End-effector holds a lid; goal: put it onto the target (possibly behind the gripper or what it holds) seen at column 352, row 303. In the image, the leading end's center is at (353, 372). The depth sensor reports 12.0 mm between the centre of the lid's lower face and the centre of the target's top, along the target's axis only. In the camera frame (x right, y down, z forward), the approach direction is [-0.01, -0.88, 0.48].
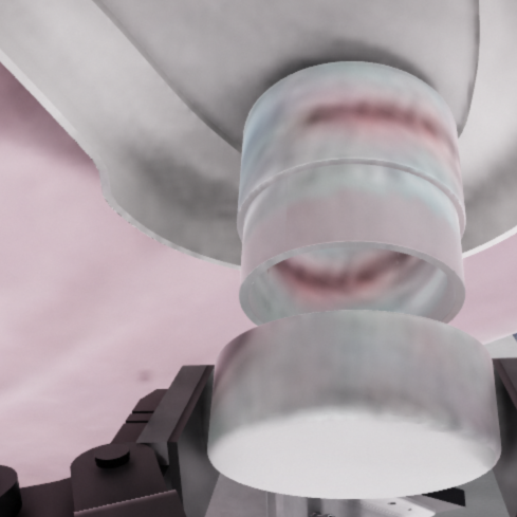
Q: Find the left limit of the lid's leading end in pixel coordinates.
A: (216, 373)

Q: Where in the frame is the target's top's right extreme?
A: (466, 301)

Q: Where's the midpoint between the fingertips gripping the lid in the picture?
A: (354, 410)

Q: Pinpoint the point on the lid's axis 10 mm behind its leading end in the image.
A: (353, 419)

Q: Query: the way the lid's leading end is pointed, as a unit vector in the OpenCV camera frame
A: [0.00, -0.88, 0.48]

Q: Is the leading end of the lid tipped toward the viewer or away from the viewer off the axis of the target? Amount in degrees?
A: 0°

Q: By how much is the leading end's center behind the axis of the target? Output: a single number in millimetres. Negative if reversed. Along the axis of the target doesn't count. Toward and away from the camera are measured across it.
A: +7.4

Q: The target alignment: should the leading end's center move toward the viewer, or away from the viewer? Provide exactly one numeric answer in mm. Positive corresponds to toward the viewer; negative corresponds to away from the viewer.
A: +7.4
